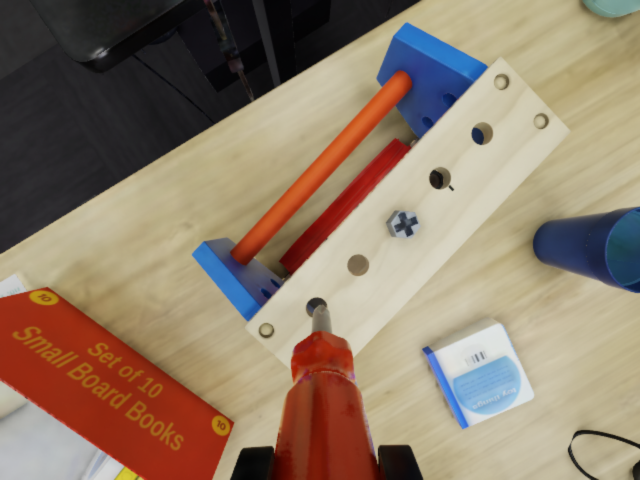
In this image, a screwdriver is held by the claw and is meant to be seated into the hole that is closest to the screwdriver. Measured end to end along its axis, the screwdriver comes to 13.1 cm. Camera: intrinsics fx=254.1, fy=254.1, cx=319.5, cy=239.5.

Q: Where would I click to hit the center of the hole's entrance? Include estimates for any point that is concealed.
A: (316, 308)
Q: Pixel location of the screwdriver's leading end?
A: (321, 307)
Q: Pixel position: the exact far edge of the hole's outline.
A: (317, 318)
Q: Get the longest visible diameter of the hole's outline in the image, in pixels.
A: 22 px
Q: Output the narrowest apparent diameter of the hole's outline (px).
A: 21 px
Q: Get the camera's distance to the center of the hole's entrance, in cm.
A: 17.9 cm
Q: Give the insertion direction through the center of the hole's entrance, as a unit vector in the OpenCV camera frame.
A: [-0.03, -0.06, 1.00]
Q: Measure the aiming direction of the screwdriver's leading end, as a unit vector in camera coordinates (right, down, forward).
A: [-0.01, -0.13, 0.99]
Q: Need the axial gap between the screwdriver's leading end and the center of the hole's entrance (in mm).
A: 17.6 mm
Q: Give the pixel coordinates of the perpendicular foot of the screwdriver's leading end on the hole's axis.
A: (317, 317)
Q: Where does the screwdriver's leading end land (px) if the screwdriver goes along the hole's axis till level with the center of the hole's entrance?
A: (320, 299)
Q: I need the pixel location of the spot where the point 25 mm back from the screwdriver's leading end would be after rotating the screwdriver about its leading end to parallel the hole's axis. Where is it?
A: (322, 323)
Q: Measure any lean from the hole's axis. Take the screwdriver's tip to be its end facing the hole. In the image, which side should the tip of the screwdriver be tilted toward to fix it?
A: Left
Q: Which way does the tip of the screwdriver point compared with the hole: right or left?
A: Right
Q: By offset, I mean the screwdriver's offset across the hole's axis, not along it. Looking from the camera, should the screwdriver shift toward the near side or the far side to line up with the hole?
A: Far side
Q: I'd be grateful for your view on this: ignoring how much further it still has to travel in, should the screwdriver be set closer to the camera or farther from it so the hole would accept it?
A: farther
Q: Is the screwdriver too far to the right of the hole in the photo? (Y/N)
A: Y
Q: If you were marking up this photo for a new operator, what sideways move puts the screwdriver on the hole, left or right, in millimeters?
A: Left, 2.8 mm
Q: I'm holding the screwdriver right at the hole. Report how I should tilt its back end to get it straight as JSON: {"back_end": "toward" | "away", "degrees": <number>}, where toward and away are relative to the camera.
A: {"back_end": "toward", "degrees": 3.7}
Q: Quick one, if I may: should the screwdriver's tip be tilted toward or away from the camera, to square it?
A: Away
